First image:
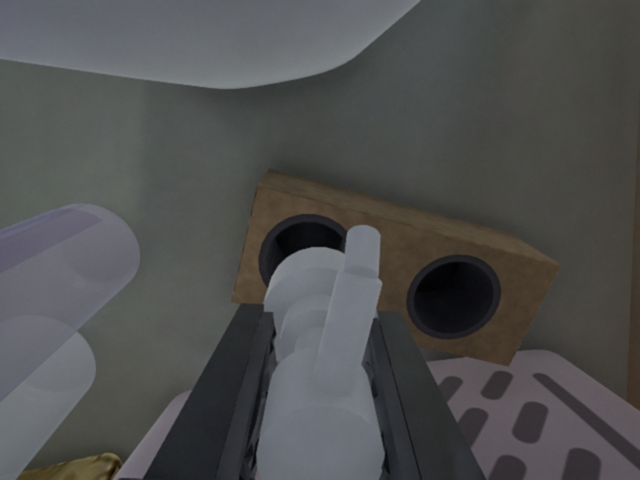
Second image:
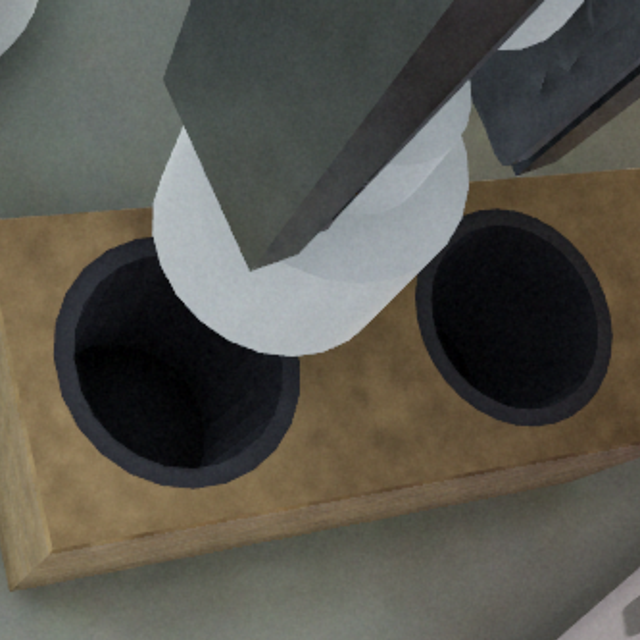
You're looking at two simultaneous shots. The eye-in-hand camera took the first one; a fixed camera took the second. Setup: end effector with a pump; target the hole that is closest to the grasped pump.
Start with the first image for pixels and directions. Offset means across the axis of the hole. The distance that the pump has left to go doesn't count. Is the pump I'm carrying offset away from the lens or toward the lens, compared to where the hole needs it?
It's offset toward the lens.

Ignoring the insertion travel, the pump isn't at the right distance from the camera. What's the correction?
Move it farther from the camera.

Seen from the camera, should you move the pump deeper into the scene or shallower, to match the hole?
Deeper

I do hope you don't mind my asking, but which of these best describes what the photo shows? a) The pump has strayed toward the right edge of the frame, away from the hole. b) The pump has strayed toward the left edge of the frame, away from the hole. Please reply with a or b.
a

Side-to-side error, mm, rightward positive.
3 mm

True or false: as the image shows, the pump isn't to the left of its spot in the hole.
True

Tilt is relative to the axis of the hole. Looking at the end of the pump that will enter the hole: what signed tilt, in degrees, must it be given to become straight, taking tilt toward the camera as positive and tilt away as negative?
6°

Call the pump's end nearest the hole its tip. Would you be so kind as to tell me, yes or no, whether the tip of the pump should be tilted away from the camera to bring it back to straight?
No
